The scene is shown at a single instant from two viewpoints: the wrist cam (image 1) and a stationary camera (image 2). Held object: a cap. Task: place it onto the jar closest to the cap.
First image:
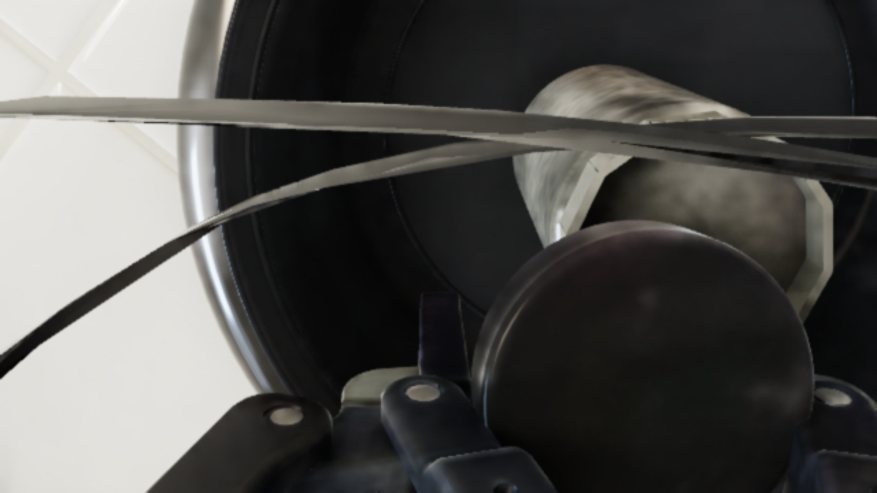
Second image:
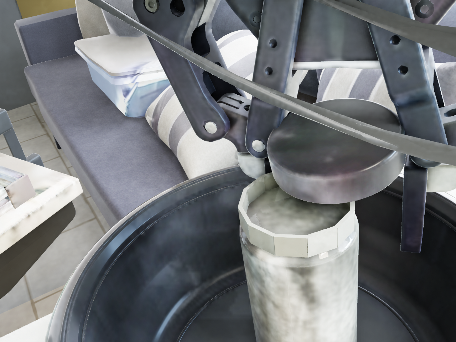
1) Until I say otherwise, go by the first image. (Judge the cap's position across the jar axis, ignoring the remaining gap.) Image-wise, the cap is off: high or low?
Low

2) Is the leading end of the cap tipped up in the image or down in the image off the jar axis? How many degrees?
Down, 6.7°

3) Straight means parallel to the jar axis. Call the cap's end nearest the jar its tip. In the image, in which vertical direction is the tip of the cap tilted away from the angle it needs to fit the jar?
Down

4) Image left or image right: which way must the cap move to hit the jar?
Image right

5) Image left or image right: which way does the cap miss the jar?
Image left

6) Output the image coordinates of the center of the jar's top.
(700, 253)

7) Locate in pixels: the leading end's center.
(627, 375)

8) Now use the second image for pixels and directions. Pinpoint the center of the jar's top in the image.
(296, 199)

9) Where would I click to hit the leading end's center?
(336, 159)

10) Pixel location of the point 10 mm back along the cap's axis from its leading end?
(332, 135)

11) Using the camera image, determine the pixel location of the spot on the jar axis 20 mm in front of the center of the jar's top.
(292, 147)

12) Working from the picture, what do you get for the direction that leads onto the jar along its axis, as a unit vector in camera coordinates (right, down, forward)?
[0.13, 0.83, 0.54]

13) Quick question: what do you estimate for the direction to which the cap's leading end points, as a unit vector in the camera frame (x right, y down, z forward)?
[0.25, 0.76, 0.60]

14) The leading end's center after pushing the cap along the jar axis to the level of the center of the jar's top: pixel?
(336, 174)

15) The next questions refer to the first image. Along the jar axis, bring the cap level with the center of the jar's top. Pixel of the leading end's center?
(618, 358)

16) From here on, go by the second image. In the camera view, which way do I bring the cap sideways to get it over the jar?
To the left
